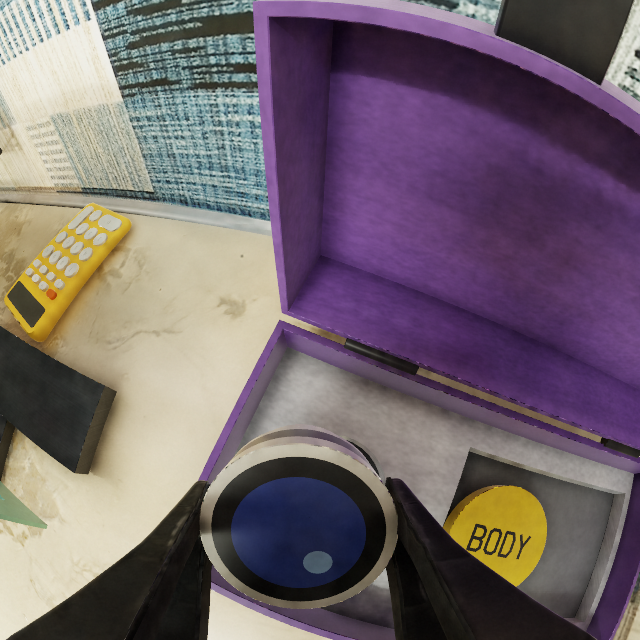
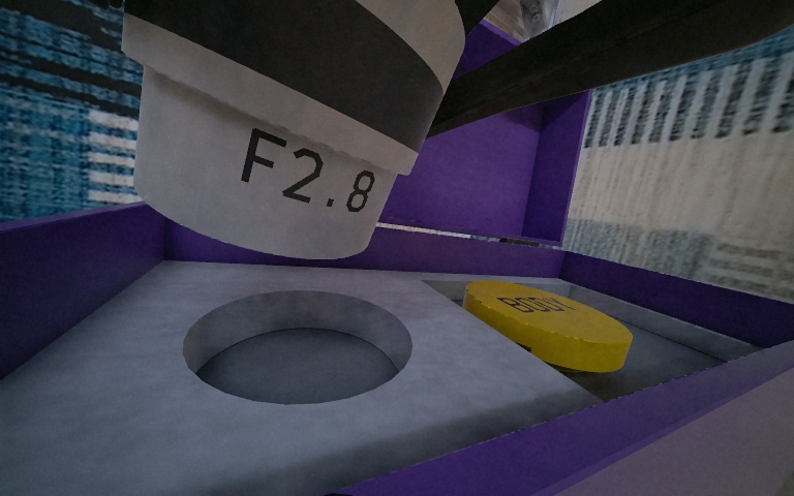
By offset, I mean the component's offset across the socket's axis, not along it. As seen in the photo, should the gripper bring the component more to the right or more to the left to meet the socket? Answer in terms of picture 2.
It should bring it more to the right.

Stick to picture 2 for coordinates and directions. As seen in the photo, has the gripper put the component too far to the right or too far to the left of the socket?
It has put it too far to the left.

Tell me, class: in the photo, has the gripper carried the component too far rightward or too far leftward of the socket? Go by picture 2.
It has carried it too far leftward.

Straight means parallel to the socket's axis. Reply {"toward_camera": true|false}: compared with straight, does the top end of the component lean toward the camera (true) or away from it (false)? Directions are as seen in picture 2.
{"toward_camera": true}

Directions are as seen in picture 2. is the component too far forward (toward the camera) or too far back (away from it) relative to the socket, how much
too far forward, 1.1 mm

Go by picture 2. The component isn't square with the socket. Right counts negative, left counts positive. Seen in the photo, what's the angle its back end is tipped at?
-10°

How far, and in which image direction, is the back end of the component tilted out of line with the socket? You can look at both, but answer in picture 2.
10° to the right
